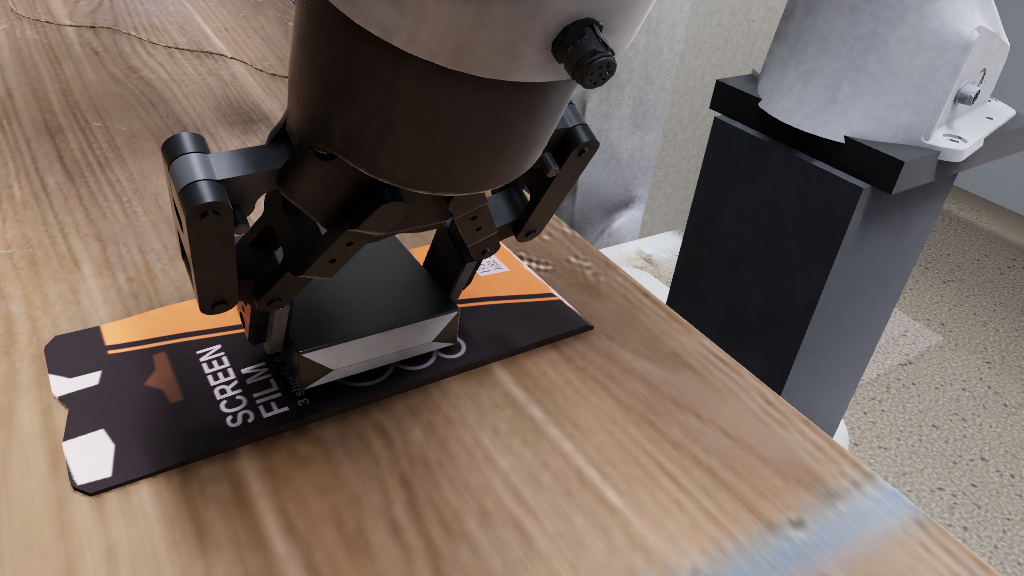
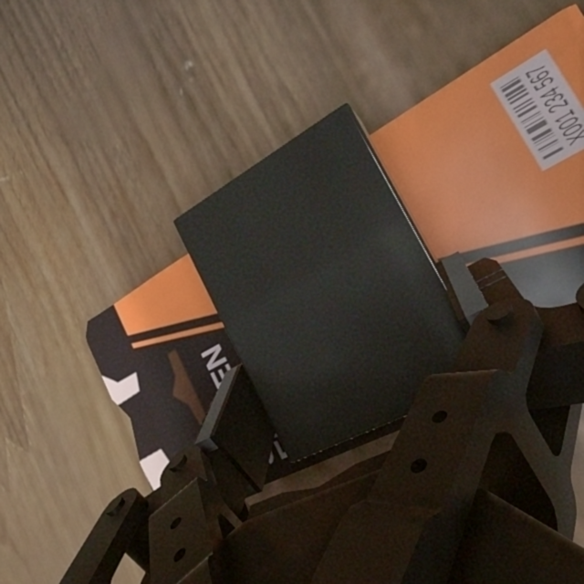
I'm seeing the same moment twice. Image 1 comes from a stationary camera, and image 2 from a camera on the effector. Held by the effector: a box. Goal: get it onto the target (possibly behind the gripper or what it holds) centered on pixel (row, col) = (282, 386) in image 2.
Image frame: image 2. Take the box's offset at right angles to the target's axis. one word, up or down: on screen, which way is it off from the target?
down

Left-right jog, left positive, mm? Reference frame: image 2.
-17.0 mm

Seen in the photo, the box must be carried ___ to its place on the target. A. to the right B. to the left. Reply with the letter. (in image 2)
A
